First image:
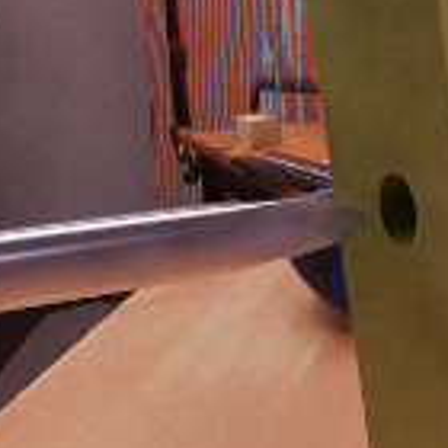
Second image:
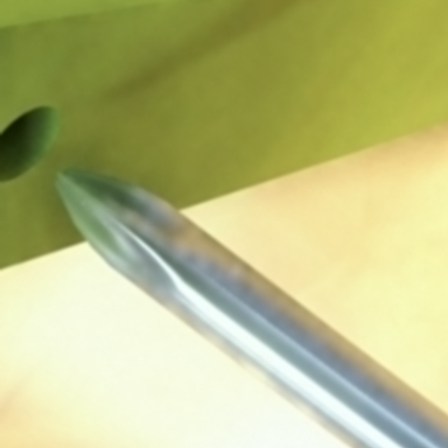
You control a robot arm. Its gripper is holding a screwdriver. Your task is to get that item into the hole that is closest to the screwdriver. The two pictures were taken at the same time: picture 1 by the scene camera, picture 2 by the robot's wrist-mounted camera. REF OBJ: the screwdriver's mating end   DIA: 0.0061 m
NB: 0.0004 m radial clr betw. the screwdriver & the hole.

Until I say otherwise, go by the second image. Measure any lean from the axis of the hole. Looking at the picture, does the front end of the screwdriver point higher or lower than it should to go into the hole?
lower
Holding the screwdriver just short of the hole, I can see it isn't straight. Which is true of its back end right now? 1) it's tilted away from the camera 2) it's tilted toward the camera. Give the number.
2
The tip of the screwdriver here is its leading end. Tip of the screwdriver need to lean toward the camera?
Yes
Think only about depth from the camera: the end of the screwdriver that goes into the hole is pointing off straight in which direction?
Away from the camera
